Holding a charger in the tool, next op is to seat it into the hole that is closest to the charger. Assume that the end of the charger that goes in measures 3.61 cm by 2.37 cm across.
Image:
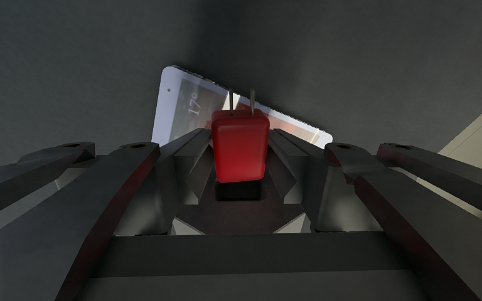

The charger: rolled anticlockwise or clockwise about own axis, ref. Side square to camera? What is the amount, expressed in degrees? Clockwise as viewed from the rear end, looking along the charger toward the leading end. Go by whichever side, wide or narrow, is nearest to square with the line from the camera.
anticlockwise, 7°

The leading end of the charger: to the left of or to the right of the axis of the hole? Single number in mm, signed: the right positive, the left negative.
0.5

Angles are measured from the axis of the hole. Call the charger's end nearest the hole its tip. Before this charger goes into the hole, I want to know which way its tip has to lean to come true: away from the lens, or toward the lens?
Toward the lens

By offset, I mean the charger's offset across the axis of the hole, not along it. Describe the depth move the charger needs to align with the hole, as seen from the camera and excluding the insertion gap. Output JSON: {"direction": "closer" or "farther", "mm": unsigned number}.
{"direction": "closer", "mm": 12.3}

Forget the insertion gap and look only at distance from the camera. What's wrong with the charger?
Too far from the camera.

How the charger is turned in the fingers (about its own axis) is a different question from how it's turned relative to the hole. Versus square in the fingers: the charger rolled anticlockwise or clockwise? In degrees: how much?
anticlockwise, 6°

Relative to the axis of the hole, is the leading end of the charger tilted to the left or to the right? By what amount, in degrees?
0°

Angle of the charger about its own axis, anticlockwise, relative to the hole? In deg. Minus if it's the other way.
6

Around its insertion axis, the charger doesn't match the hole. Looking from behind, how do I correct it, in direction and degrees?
Clockwise by 6°

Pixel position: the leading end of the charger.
[239, 173]

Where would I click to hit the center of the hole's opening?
[238, 187]

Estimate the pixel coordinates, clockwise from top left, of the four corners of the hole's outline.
[214, 176], [261, 176], [268, 200], [209, 201]

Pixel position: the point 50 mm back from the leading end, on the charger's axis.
[238, 112]

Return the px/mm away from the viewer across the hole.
0.9

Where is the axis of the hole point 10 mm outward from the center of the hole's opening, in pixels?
[238, 176]

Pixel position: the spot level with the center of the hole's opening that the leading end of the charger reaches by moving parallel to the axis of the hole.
[239, 177]

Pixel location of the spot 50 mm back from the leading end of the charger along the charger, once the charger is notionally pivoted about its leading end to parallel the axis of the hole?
[239, 110]
